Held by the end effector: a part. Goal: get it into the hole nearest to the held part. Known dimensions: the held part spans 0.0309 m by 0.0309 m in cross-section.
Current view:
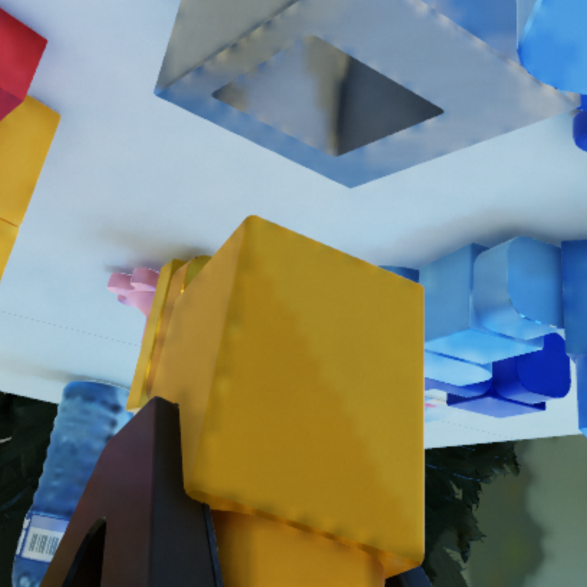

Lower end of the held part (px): (294, 293)
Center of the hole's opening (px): (324, 103)
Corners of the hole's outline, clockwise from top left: (208, 95), (311, 33), (447, 111), (334, 157)
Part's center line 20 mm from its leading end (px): (276, 418)
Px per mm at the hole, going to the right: 5.4
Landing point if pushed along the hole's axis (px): (323, 108)
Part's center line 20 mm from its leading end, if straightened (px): (273, 428)
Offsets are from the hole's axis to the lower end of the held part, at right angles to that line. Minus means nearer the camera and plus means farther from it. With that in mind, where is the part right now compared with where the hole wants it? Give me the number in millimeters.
+1.9 mm
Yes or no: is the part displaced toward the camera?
No
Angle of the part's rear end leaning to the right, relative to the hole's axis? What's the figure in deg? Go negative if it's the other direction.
+1
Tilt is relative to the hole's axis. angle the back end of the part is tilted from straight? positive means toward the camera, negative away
+15°
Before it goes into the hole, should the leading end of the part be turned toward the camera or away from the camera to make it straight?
toward
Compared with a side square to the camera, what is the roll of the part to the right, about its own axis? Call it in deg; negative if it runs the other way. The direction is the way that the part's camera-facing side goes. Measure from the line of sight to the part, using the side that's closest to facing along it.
+23
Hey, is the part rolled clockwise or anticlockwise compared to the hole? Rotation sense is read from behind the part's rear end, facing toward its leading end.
Anticlockwise
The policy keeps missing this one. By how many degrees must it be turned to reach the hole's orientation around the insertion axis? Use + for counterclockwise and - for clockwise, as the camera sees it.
-12°
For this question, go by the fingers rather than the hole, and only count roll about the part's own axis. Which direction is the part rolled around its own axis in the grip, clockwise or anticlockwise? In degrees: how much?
10 deg anticlockwise
